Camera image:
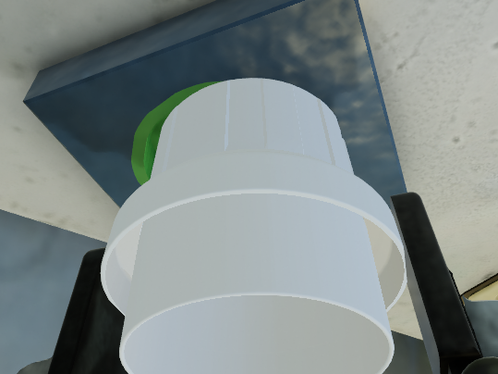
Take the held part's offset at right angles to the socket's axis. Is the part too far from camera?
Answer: No
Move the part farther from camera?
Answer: Yes
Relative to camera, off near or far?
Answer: Near
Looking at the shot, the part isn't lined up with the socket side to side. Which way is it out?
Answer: Right
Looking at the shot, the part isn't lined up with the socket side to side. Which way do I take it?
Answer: Left
